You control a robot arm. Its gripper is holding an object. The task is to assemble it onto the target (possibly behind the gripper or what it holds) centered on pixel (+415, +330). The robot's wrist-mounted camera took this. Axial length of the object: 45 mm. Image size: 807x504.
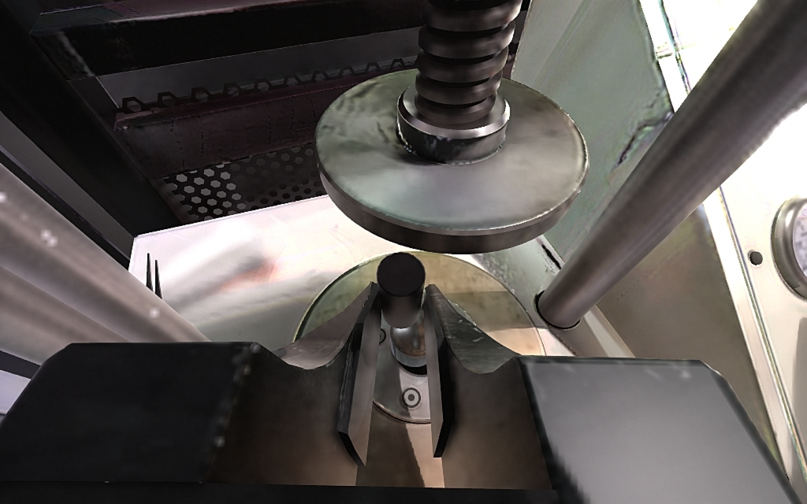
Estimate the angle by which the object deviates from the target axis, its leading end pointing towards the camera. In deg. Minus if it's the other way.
-9

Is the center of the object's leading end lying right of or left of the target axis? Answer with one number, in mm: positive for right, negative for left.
-7.5

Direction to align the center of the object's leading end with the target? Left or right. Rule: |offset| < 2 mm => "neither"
right

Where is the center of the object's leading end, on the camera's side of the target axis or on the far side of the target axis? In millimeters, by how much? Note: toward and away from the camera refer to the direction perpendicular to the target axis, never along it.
far side, 7.4 mm

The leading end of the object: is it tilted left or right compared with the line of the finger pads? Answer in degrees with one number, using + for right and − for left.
0

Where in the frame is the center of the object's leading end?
(401, 310)

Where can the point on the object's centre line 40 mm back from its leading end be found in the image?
(401, 278)

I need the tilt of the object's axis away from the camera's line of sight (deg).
17°

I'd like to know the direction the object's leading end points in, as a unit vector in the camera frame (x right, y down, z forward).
[0.00, 0.46, 0.89]

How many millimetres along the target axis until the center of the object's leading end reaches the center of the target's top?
4.3 mm

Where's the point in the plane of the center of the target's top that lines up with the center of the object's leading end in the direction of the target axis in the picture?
(401, 314)

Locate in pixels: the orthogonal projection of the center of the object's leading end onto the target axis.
(416, 326)
